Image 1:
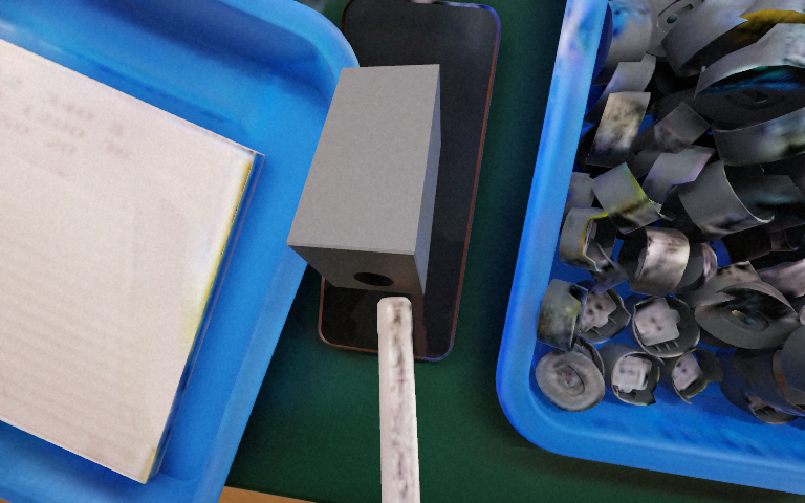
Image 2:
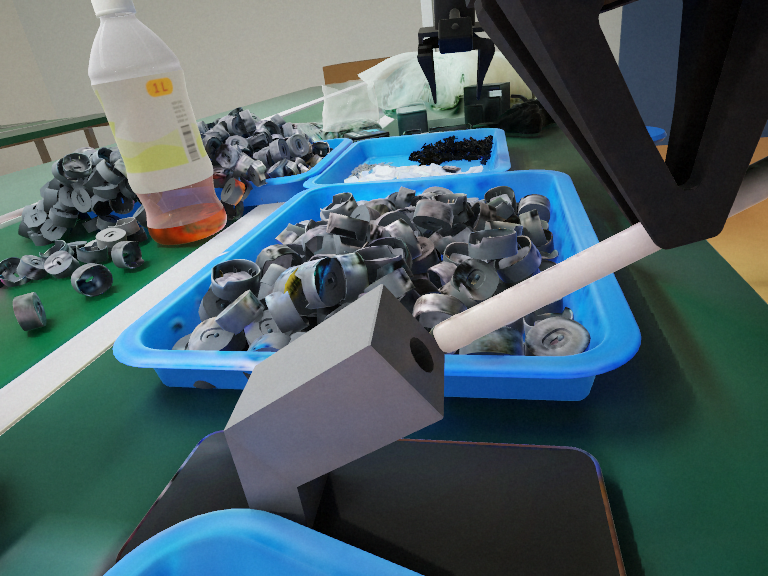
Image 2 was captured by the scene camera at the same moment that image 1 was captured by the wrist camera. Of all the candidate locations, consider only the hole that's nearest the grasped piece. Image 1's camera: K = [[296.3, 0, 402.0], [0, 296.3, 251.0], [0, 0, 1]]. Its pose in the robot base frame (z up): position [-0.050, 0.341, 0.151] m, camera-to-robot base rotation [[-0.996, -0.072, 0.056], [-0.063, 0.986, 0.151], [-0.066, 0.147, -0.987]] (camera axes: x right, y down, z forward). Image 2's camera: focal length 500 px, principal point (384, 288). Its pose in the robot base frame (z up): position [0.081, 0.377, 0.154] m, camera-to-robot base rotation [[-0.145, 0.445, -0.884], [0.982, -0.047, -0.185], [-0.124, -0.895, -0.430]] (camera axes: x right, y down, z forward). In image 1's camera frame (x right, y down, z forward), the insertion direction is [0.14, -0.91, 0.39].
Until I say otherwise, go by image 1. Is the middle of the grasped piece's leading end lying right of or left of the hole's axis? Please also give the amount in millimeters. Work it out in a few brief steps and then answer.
Leading end at (394, 298), hole at (373, 279)
Gap along the axis ≈ 3.9 mm
Pushed straight in, it lands at (396, 284)
Its miss has a component of 22.9 px right
Scale that way ≈ 3.7 px/mm
Offset = 22.9 / 3.7 = 6.2 mm
Answer: right, 6.2 mm
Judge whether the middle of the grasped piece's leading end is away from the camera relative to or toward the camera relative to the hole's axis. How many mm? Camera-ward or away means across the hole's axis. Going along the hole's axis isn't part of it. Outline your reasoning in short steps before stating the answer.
Image 1: leading end at (394, 298), hole at (373, 279)
Image 2: leading end at (438, 341), hole at (421, 354)
Let g be the gap along the axis, d the offset away from image 1's camera, and s the offset to the right in image 1
s ≈ 6.2 mm
In image 1 it looks 4.0 mm out along the axis: 0.96 g + 0.29 d - 0.01 s = 4.0
In image 2 it looks -1.1 mm across the axis (down is positive): 0.94 d - 0.33 s = -1.1
Solving: g = 3.9 mm, d = 1.0 mm
Answer: away, 1.0 mm
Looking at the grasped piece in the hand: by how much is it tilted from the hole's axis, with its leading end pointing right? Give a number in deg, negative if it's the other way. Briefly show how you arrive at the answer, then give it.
Leading end at (394, 298)
30 mm back along its center line: (397, 424)
If it were straight, that would be at (374, 426)
The difference has a component of 23.8 px right
At about 4.27 px/mm, that's 23.8 / 4.27 = 5.6 mm
Its back end leans asin(5.6 / 30) = 11° that way, so its leading end points left
Answer: -11
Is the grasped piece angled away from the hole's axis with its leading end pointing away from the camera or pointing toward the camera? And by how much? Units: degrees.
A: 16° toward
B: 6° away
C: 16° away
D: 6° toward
D
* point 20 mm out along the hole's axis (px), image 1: (359, 358)
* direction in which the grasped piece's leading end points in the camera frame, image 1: [-0.04, -0.96, 0.27]
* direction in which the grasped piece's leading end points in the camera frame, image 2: [-0.85, 0.46, 0.23]
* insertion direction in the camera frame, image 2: [-0.76, 0.49, 0.43]
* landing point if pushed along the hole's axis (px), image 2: (427, 347)
